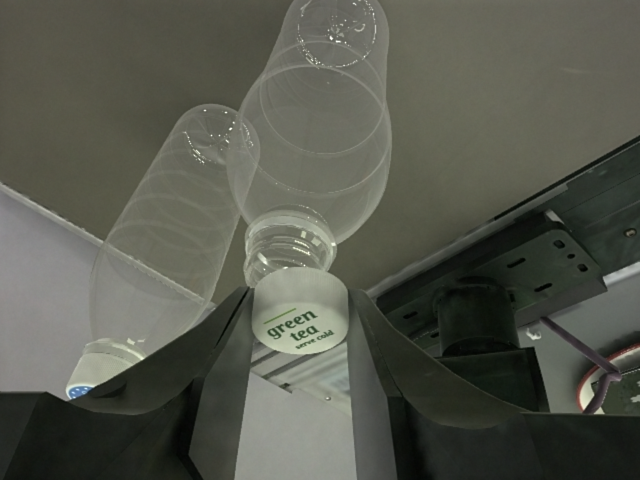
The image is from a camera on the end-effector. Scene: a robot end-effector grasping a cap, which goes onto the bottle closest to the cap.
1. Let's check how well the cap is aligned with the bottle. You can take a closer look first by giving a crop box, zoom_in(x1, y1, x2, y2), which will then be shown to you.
zoom_in(190, 210, 390, 410)
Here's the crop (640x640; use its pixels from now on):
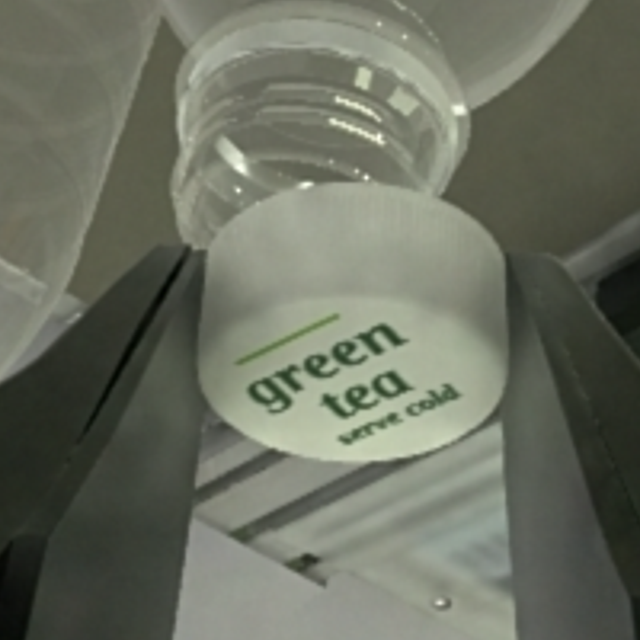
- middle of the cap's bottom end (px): (355, 280)
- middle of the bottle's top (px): (296, 234)
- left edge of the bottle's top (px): (174, 210)
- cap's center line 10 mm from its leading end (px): (352, 363)
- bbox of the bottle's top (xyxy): [176, 151, 417, 309]
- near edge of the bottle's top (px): (310, 153)
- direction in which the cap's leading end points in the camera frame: [0.00, -0.72, 0.70]
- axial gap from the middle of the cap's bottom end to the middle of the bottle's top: 0.0031 m
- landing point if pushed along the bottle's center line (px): (359, 256)
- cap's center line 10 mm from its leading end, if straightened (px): (341, 362)
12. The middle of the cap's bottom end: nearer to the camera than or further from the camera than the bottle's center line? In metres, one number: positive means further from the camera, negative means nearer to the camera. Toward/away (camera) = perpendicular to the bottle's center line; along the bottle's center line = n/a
0.0015
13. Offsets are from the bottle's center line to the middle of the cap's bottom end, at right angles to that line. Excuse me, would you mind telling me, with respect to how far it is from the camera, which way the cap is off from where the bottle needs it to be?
Too far from the camera
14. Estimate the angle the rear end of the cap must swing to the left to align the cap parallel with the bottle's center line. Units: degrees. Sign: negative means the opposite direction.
6.5
